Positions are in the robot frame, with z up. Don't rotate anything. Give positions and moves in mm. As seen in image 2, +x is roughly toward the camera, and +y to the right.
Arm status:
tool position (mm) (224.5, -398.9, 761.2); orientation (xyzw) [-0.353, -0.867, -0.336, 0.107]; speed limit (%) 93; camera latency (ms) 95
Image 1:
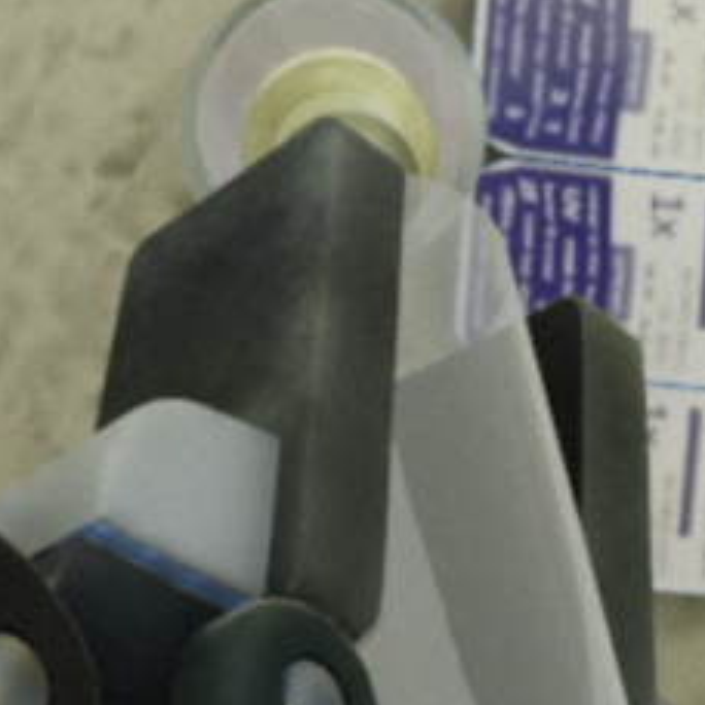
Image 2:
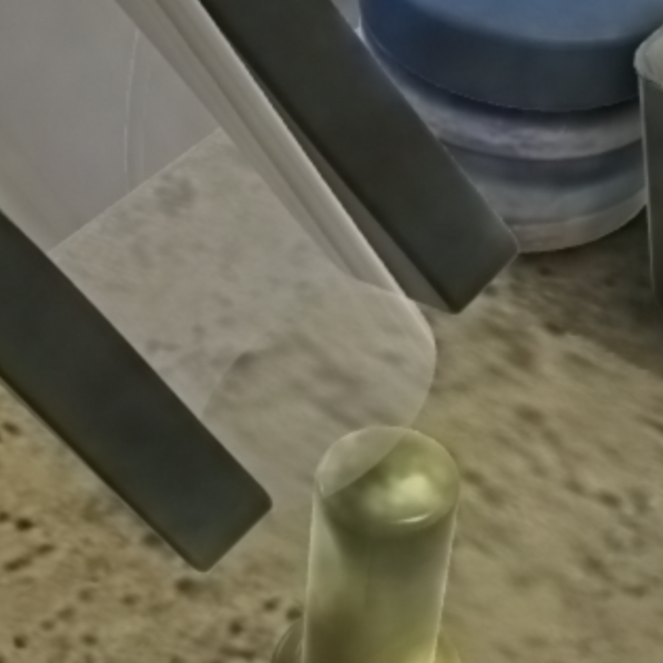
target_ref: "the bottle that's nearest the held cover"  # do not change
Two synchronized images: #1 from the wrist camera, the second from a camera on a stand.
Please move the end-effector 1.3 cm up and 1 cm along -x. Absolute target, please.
(214.5, -398.9, 774.2)
